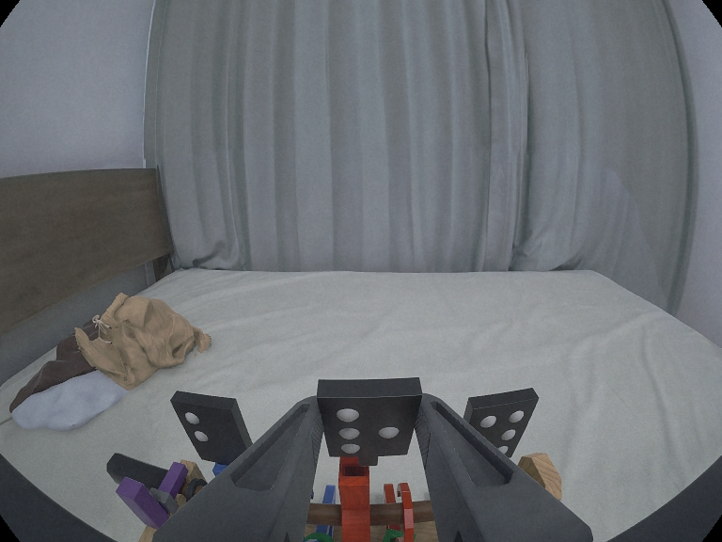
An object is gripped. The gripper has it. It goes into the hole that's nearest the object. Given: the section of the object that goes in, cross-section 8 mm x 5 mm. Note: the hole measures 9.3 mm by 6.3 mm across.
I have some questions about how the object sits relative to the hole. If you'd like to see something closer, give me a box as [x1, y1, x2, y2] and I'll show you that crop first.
[300, 412, 430, 542]
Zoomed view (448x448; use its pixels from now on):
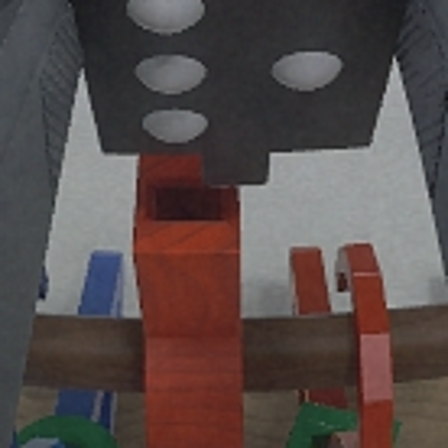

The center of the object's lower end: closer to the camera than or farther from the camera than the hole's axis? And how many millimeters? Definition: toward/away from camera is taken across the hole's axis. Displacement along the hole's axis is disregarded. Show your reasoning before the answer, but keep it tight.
Bottom at (234, 176), hole at (187, 200)
Gap along the axis ≈ 10.9 mm
Pushed straight in, it lands at (235, 222)
Its miss has a component of 24.3 px closer to the camera
Scale that way ≈ 5.74 px/mm
Offset = 24.3 / 5.74 = 4.2 mm
=> 4.2 mm closer

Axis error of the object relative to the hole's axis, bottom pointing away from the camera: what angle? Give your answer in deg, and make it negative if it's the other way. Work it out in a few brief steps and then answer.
Bottom at (234, 176)
30 mm back along its center line: (237, 68)
If it were straight, that would be at (232, 12)
The difference has a component of 49.7 px closer to the camera
At about 6.55 px/mm, that's 49.7 / 6.55 = 7.6 mm
Its top leans asin(7.6 / 30) = 15° that way, so its bottom points farther from the camera
=> +15
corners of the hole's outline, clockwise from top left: (150, 180), (224, 180), (225, 219), (148, 220)
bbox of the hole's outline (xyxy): [148, 180, 225, 220]
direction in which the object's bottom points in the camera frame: [0.01, 0.86, 0.51]
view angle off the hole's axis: 36 degrees
